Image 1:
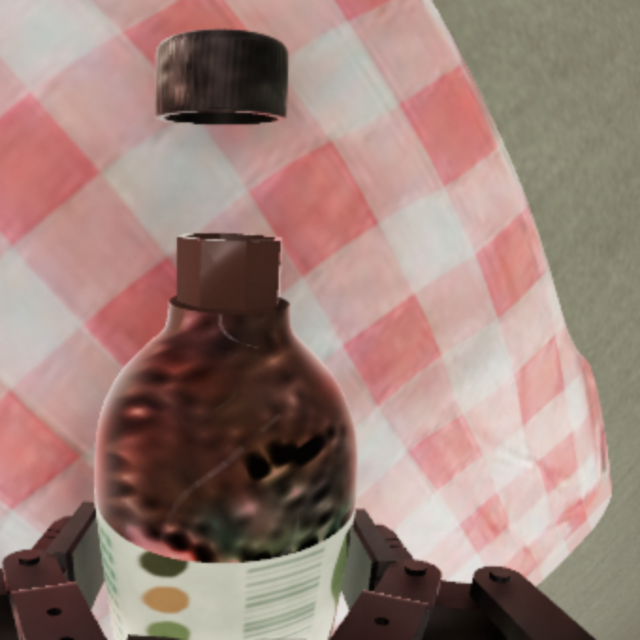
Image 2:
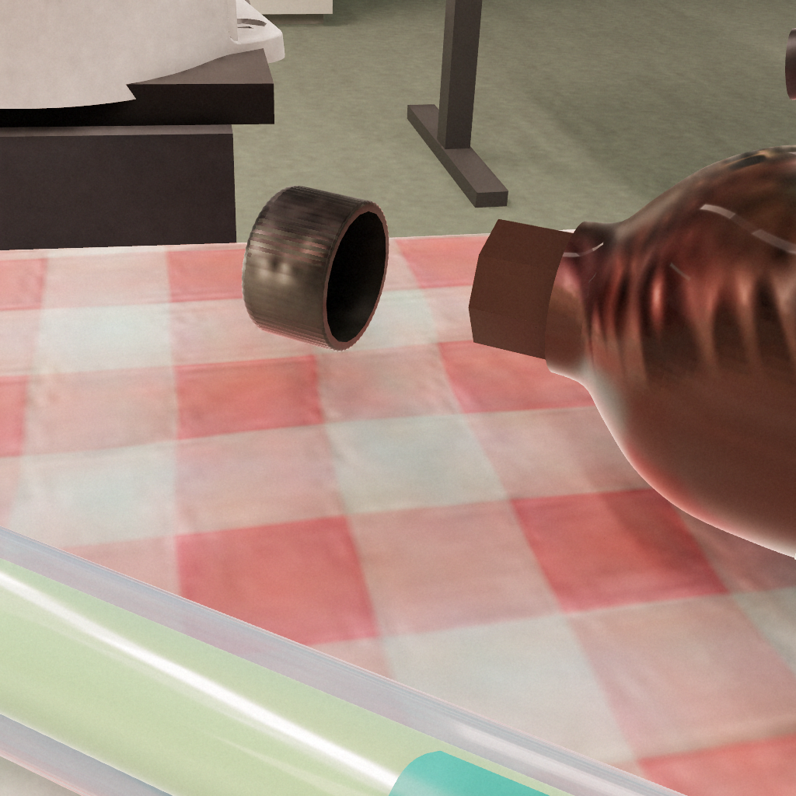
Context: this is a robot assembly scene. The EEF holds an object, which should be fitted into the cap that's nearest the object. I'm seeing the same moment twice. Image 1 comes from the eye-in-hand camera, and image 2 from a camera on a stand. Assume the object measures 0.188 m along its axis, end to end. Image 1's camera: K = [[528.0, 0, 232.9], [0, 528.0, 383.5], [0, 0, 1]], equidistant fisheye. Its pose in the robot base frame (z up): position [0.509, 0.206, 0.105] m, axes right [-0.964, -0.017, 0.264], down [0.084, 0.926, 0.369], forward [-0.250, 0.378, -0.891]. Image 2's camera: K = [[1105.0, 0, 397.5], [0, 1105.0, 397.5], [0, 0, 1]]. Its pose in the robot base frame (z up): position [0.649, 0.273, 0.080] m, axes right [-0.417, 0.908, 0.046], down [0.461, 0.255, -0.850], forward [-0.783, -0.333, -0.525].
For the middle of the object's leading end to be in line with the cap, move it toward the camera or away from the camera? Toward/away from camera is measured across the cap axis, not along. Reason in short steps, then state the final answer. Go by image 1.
Image 1: leading end at (231, 236), cap at (221, 118)
Image 2: leading end at (493, 281), cap at (357, 277)
Let g be the gap along the axis, d the offset away from image 1's camera, and s the offset to the right in image 1
s ≈ 2.6 mm
In image 1 it looks 25.4 mm out along the axis: 0.99 g + 0.12 d = 25.4
In image 2 it looks -5.0 mm across the axis (down is positive): 0.74 d - 0.67 s = -5.0
Solving: g = 26.2 mm, d = -4.4 mm
Answer: away
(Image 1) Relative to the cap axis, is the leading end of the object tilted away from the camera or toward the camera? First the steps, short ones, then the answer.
If it were straight, the object would be seen about 96° from end-on
It's seen about 94° from end-on
Its tail end leans 96 - 94 = 2° toward the camera, so its leading end points away from the camera
Answer: away
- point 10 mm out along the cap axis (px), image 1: (220, 162)
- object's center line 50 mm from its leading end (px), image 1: (225, 447)
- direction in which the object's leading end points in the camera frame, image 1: [0.03, -0.94, -0.34]
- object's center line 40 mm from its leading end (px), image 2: (721, 329)
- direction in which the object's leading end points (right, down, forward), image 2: [-0.90, -0.23, 0.36]
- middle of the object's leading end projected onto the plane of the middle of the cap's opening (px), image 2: (361, 250)
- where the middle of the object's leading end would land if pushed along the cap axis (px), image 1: (233, 116)
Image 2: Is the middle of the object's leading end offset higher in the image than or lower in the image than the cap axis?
higher
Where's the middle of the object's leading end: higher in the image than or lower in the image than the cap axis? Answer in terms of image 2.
higher
